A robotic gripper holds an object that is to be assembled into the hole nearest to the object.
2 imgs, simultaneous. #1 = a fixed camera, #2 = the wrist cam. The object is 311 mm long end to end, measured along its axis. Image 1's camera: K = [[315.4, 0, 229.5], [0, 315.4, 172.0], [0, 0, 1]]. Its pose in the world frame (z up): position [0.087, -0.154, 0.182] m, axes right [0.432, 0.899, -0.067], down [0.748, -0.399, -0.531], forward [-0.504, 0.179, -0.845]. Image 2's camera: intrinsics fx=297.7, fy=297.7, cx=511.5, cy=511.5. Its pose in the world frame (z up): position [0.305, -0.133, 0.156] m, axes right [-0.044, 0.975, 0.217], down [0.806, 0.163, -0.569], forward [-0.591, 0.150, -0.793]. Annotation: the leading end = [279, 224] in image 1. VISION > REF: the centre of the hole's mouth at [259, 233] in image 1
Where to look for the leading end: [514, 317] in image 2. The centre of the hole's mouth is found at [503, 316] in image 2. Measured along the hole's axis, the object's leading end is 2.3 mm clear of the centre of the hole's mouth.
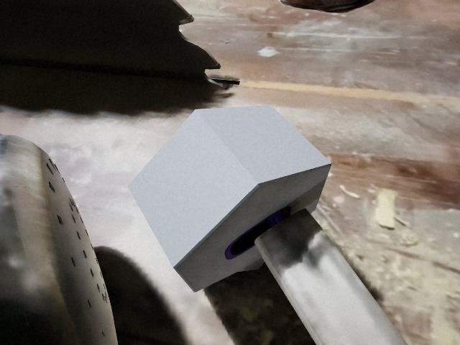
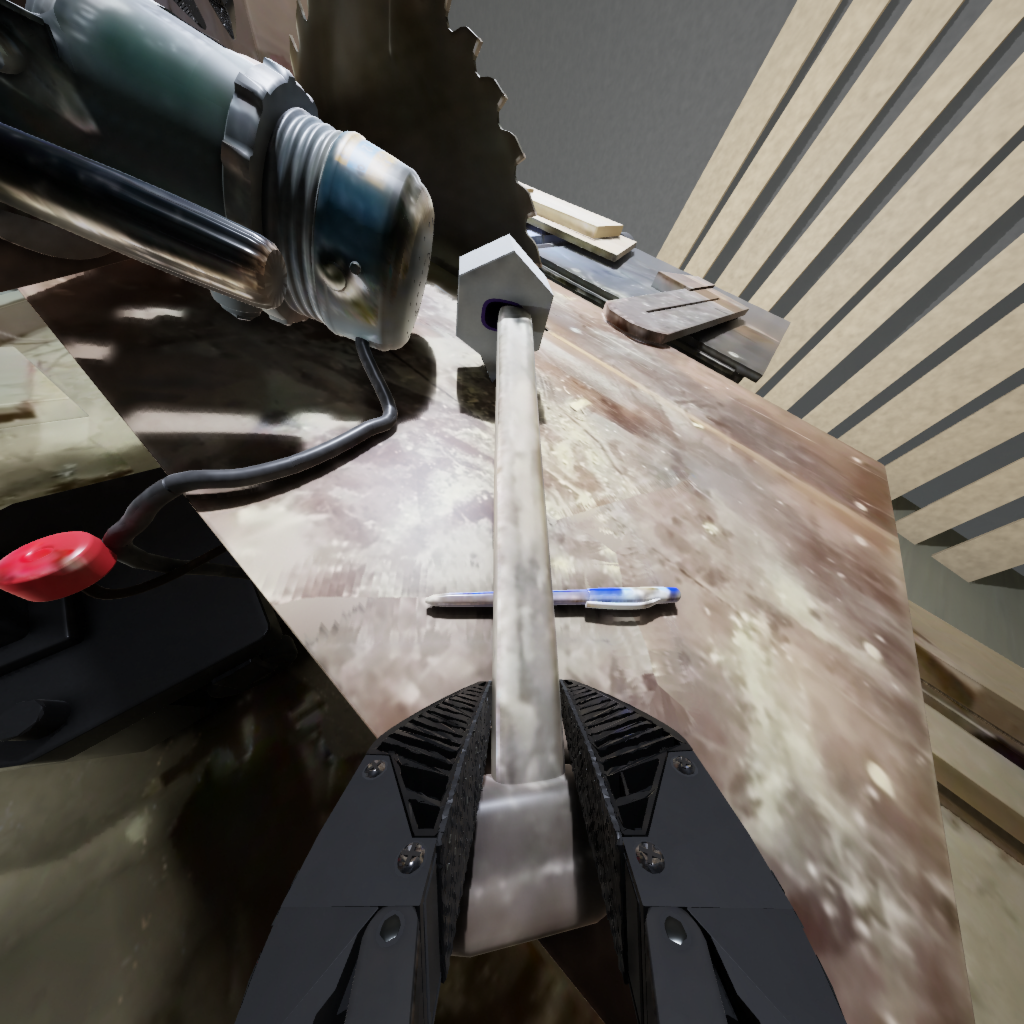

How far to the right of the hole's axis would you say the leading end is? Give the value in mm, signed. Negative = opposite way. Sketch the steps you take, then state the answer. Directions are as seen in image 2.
Leading end at [514, 317], hole at [503, 316]
Gap along the axis ≈ 2.3 mm
Pushed straight in, it lands at [514, 315]
Its miss has a component of 11.1 px right
Scale that way ≈ 1.29 px/mm
Offset = 11.1 / 1.29 = 8.6 mm
=> 8.6

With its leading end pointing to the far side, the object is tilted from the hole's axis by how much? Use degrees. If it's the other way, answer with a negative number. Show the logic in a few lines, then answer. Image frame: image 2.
If it were straight, the object would be seen about 23° from end-on
It's seen about 30° from end-on
Its tail end leans 30 - 23 = 7° to the far side, so its leading end points to the near side
=> -7
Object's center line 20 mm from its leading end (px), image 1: [308, 267]
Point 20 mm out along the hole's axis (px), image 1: [289, 273]
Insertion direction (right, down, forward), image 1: [-0.55, -0.69, 0.48]
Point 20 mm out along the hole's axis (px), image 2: [505, 328]
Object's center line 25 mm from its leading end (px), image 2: [515, 337]
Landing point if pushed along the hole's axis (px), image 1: [275, 220]
